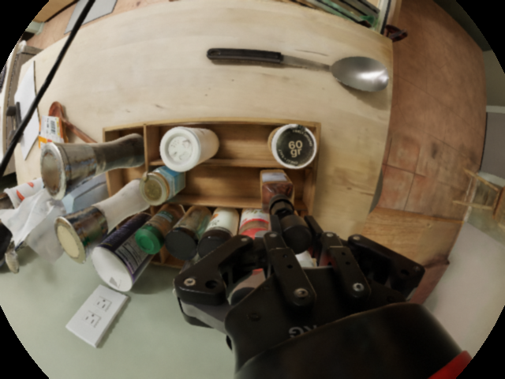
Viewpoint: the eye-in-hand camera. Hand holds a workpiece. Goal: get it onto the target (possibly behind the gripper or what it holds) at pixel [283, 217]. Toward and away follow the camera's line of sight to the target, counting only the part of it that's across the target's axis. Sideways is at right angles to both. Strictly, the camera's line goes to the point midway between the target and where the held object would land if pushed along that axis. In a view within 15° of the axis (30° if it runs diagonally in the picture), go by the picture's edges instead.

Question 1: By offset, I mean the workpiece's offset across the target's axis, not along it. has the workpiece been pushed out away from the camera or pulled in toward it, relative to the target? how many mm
pushed out away from the camera, 2 mm

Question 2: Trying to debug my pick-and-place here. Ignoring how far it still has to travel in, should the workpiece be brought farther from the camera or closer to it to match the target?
Closer

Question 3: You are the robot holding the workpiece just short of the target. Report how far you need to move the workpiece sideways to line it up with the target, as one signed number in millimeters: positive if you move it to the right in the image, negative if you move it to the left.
-4 mm

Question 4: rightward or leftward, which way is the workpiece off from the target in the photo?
rightward
